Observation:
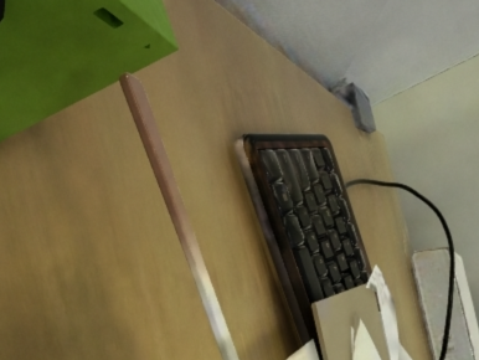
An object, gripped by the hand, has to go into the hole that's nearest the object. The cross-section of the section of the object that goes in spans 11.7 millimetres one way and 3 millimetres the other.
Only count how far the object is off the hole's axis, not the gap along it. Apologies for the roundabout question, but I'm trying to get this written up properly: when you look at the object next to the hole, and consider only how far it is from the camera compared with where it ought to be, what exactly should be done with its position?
Move it closer to the camera
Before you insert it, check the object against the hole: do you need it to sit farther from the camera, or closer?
Closer
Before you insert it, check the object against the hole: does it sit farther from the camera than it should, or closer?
Farther
